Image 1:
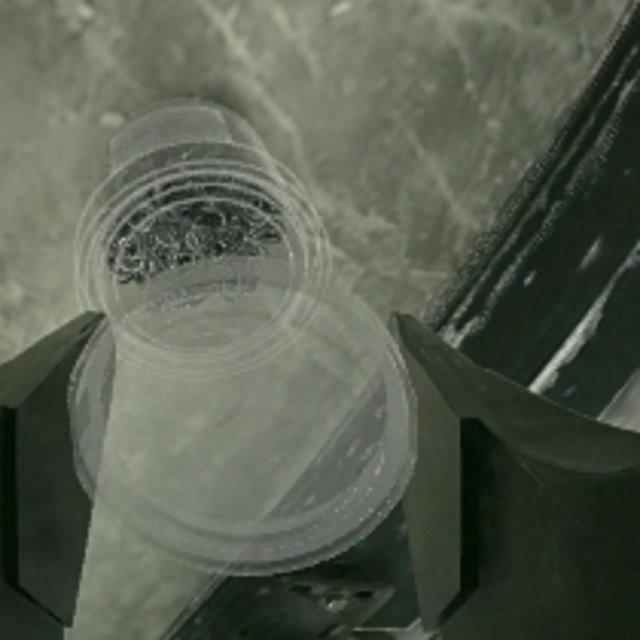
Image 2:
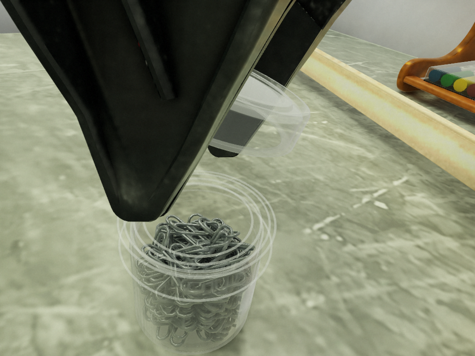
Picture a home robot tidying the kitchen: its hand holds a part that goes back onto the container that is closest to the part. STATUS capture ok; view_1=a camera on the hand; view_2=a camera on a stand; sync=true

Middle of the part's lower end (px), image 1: (243, 411)
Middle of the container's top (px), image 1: (205, 281)
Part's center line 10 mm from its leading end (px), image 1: (239, 440)
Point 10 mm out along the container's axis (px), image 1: (211, 305)
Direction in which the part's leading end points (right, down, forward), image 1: [0.02, -0.15, 0.99]
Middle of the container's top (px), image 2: (199, 213)
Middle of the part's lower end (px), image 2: (205, 105)
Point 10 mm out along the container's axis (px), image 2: (200, 192)
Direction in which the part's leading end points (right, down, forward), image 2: [-0.40, 0.82, 0.42]
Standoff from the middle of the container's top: 44.0 mm
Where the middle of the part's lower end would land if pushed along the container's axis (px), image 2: (198, 214)
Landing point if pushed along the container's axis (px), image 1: (208, 280)

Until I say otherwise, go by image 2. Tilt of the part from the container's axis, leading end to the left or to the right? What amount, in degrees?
Left, 17°

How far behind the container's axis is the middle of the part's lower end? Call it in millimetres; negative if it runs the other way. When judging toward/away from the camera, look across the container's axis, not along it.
-0.5

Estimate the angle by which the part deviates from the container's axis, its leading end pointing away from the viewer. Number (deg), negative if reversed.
-7

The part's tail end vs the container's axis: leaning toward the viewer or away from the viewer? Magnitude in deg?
Away, 7°
